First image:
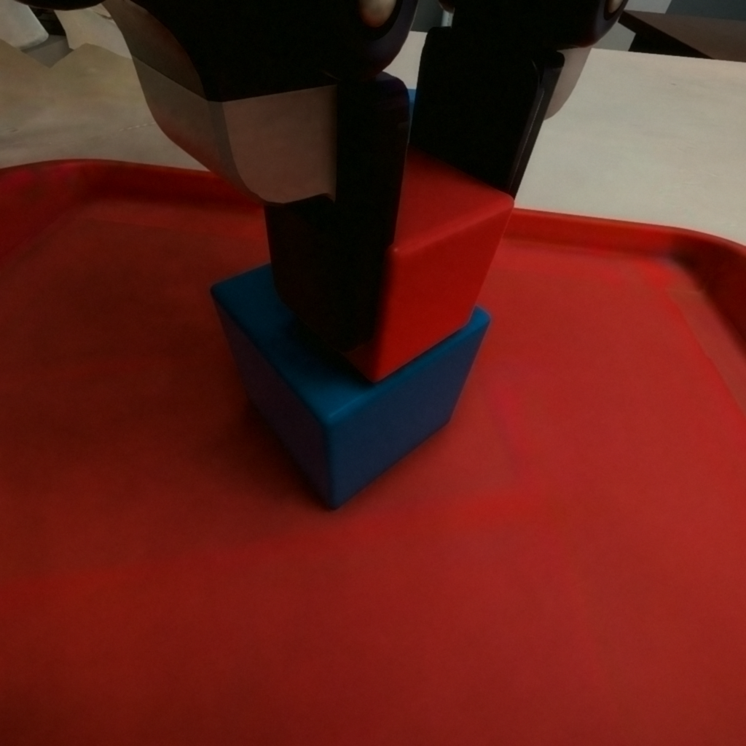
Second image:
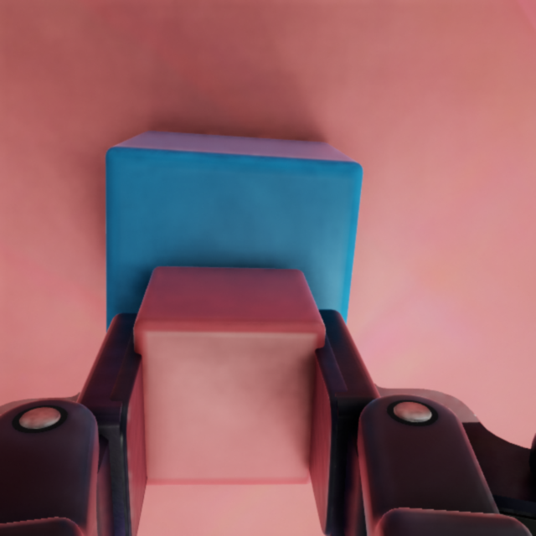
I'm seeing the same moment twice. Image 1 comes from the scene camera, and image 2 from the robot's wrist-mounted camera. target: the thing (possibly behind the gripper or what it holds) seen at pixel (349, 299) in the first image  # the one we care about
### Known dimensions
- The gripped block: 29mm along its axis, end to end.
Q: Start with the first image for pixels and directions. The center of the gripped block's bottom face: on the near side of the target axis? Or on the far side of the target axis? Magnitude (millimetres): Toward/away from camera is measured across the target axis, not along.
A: 7.8 mm to the near side

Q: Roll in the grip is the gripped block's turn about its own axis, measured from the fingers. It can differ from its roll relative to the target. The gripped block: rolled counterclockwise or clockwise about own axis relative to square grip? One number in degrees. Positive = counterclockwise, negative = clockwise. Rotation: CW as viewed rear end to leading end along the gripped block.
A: -1.3

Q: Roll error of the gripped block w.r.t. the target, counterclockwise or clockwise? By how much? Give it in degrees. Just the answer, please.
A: 1.4° counterclockwise

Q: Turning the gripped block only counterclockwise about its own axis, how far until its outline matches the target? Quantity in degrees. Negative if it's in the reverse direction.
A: -1.4

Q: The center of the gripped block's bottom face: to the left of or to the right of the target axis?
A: right

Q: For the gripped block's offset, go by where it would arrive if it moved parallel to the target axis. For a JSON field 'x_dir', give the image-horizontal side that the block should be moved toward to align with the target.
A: left

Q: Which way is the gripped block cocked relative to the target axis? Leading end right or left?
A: left

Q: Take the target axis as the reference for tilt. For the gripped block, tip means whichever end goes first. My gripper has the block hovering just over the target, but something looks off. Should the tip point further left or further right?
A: Further right.

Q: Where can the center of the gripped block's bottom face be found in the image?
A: (378, 314)

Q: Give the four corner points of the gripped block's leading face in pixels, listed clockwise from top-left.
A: (286, 304), (383, 260), (469, 325), (372, 388)

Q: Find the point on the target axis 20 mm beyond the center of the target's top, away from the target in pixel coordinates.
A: (351, 221)

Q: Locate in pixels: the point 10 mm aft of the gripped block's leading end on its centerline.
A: (384, 277)

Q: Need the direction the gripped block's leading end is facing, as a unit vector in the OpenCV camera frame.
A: [-0.09, 0.63, 0.77]

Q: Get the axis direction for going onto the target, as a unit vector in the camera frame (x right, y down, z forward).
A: [-0.06, 0.63, 0.78]

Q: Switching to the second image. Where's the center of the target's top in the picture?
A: (229, 281)

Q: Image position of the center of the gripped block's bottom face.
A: (227, 334)

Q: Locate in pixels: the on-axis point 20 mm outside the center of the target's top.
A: (227, 316)

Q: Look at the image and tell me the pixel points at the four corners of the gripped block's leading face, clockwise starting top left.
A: (152, 263), (303, 266), (294, 399), (154, 398)

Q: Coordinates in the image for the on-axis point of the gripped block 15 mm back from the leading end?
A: (227, 368)

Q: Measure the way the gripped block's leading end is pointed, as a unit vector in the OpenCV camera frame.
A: [-0.07, -0.30, 0.95]

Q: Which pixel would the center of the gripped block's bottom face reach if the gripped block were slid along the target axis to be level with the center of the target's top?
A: (227, 329)

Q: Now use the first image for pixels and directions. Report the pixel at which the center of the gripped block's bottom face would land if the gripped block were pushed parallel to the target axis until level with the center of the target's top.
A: (378, 323)
